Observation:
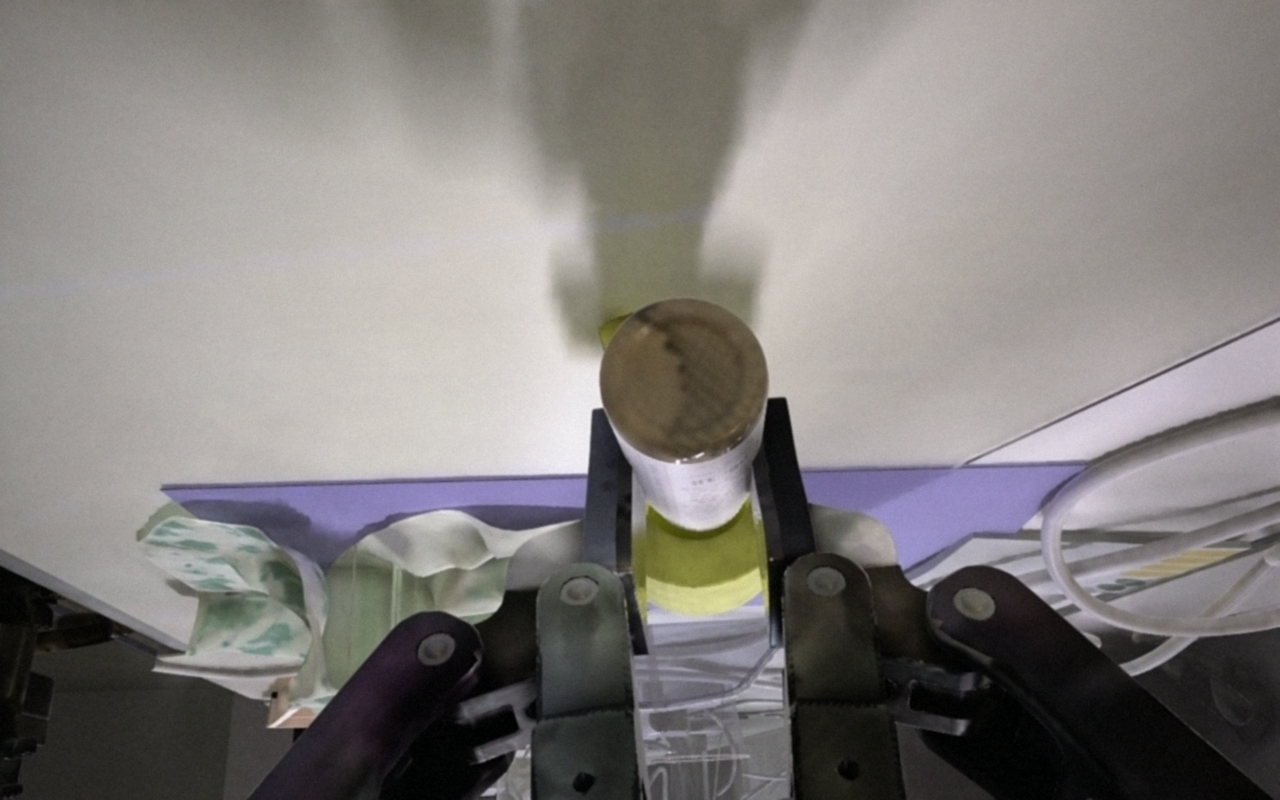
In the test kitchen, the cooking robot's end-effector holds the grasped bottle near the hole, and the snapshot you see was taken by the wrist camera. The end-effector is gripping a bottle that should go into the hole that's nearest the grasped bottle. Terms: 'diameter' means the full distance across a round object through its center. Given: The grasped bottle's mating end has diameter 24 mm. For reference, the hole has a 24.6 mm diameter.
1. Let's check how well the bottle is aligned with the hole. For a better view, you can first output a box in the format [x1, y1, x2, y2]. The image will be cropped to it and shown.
[540, 300, 880, 640]
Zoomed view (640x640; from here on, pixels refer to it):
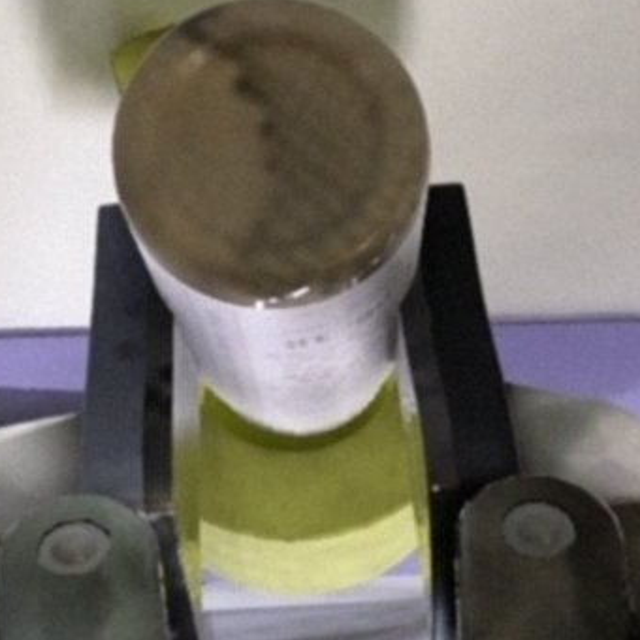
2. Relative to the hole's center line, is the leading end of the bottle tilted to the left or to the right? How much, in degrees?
1° right
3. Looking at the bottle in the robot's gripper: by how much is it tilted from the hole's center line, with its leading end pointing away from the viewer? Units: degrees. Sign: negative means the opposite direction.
5
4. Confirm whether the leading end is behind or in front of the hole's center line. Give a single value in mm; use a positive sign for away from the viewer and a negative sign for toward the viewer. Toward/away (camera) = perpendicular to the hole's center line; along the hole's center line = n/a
-0.3
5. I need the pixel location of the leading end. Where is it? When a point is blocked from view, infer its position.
(297, 343)
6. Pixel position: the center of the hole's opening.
(291, 344)
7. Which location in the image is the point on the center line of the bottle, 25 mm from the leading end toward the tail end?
(291, 292)
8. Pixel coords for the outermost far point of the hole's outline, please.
(285, 240)
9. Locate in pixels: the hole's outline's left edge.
(182, 350)
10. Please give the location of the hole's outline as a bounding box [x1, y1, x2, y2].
[183, 241, 400, 451]
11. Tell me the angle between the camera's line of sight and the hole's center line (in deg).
17
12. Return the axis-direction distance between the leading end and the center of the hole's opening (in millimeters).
1.2
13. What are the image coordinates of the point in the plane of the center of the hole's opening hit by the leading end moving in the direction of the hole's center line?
(297, 346)
